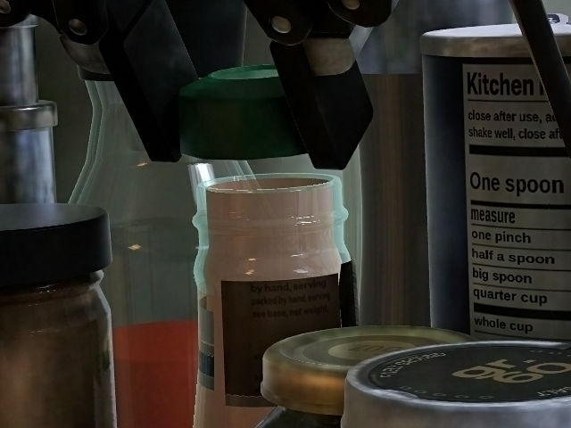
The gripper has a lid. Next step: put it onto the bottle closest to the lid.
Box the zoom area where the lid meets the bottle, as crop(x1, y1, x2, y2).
crop(120, 0, 360, 240)
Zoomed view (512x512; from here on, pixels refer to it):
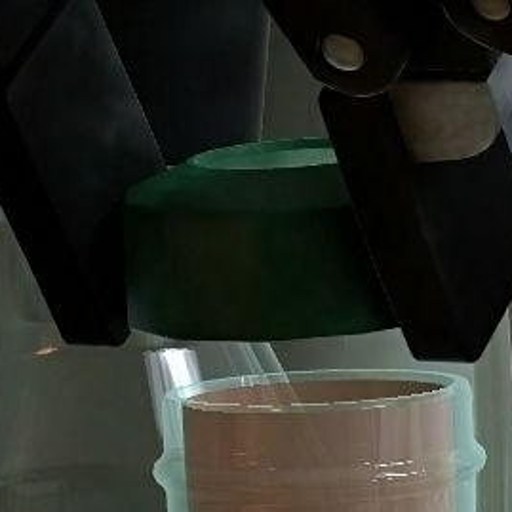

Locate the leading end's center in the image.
[308, 307]

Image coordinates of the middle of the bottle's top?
[316, 386]

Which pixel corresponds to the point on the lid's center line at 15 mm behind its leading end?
[298, 175]

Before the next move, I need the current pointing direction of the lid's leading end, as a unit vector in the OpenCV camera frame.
[0.08, 0.98, 0.21]

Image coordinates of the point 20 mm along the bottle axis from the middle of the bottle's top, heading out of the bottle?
[308, 209]

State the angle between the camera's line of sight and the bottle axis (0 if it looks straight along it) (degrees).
83 degrees

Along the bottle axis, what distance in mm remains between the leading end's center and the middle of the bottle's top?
9.1 mm

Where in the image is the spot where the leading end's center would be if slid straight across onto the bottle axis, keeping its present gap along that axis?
[313, 305]

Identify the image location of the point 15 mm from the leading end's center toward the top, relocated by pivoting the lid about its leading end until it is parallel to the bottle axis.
[302, 173]

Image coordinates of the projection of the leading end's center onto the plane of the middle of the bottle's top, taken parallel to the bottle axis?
[312, 388]

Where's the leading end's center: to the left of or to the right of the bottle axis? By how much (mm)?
Left, 0.5 mm

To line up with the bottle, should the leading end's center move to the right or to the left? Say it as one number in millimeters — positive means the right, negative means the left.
+0.5

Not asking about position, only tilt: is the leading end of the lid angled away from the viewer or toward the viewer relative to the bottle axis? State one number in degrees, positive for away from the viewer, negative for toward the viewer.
+4

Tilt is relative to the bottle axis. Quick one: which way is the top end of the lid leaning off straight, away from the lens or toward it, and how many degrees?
Toward the lens, 4°
